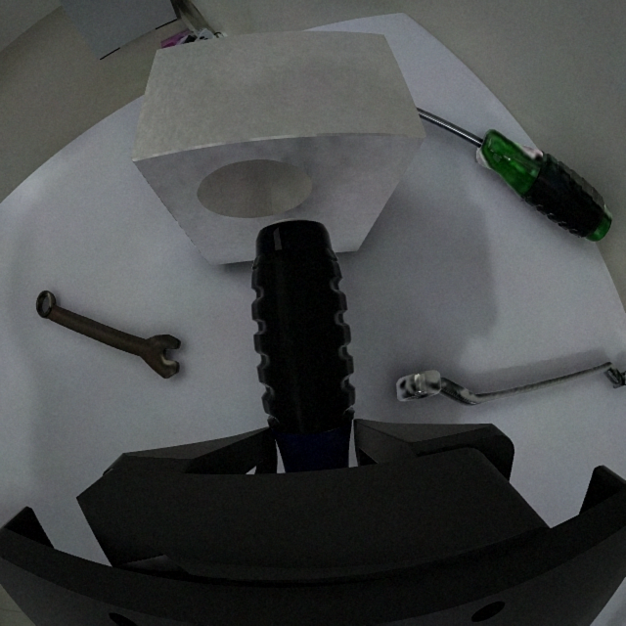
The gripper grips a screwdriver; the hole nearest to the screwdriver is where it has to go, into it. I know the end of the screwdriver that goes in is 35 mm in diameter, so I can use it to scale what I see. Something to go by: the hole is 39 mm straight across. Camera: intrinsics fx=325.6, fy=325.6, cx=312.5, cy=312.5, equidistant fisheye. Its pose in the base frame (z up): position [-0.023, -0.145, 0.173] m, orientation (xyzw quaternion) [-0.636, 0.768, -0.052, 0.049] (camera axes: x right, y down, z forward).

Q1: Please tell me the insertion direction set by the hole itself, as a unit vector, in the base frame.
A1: [1.00, -0.07, 0.00]
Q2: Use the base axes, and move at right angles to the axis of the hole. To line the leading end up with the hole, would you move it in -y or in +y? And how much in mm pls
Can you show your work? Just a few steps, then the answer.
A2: Move right ≈ -12.0 mm, along [-0.07, -0.99, -0.08]
Move away from the camera ≈ -14.8 mm, along [0.01, 0.08, -1.00]
y: -12.0 × -0.99 + -14.8 × 0.08 = 10.7 mm
Answer: +y, 10.7 mm
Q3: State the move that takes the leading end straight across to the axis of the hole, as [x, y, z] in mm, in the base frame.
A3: [0.7, 10.7, 15.8]
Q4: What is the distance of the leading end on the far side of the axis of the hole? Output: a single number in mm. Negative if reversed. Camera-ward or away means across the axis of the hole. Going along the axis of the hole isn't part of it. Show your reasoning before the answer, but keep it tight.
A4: Leading end at (291, 223), hole at (254, 193)
Gap along the axis ≈ 6.2 mm
Pushed straight in, it lands at (289, 209)
Its miss has a component of 19.4 px away from the camera
Scale that way ≈ 1.3 px/mm
Offset = 19.4 / 1.3 = 14.9 mm
Answer: 14.9
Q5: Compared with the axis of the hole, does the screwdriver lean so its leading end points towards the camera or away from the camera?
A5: towards
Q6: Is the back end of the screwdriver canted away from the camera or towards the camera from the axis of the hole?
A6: away
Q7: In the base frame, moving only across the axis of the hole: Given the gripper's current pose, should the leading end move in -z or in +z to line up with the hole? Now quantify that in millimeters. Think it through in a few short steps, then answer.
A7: Move right ≈ -12.0 mm, along [-0.07, -0.99, -0.08]
Move away from the camera ≈ -14.8 mm, along [0.01, 0.08, -1.00]
z: -12.0 × -0.08 + -14.8 × -1.0 = 15.8 mm
Answer: +z, 15.8 mm
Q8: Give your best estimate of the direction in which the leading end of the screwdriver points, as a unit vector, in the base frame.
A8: [0.99, -0.08, 0.12]
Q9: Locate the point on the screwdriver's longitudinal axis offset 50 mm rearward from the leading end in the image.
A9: (304, 358)
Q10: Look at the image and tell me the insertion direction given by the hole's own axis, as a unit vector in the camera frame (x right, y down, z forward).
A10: [-0.12, -0.98, 0.14]
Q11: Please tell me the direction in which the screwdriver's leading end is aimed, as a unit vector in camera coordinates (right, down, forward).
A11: [-0.10, -0.99, 0.02]
